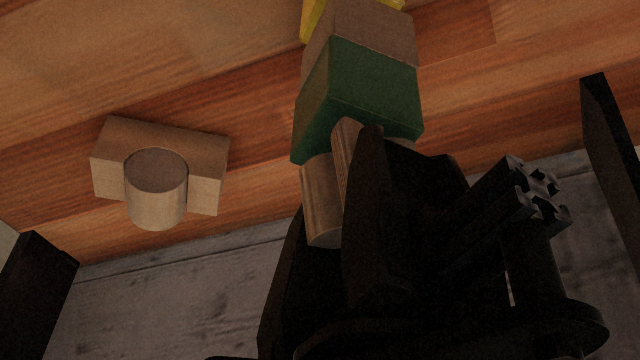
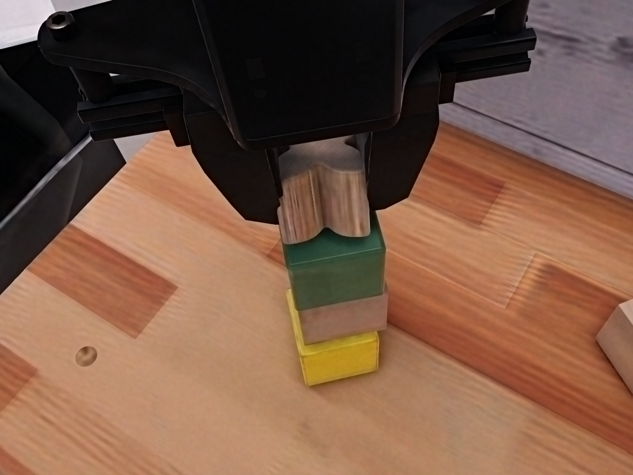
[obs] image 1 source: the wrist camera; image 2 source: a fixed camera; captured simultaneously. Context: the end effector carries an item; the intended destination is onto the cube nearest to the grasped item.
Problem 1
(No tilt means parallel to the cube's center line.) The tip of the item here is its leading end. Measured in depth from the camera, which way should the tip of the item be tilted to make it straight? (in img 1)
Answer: Away from the camera

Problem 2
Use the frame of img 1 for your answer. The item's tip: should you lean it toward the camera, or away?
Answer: away

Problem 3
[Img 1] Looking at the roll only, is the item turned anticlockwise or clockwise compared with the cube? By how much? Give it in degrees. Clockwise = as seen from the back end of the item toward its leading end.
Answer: Clockwise, 7 deg

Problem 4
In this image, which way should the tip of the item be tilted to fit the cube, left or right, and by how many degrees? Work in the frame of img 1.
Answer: Right, 9 degrees

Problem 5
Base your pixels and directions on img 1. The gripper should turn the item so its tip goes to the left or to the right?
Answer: So the tip goes to the right.

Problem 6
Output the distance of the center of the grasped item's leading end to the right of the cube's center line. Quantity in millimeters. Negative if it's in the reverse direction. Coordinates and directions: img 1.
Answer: 0.2
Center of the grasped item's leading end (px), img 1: (355, 156)
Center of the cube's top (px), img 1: (354, 148)
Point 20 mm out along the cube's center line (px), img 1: (355, 203)
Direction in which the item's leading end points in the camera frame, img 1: [-0.12, -0.79, 0.61]
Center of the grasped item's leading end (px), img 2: (325, 210)
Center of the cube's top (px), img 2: (327, 216)
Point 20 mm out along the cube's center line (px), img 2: (323, 174)
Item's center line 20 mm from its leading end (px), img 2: (318, 157)
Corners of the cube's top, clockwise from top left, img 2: (271, 186), (364, 169), (387, 249), (286, 268)
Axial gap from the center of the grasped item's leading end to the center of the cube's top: 3.6 mm
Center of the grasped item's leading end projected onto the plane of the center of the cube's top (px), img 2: (325, 217)
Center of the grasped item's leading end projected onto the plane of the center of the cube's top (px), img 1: (355, 146)
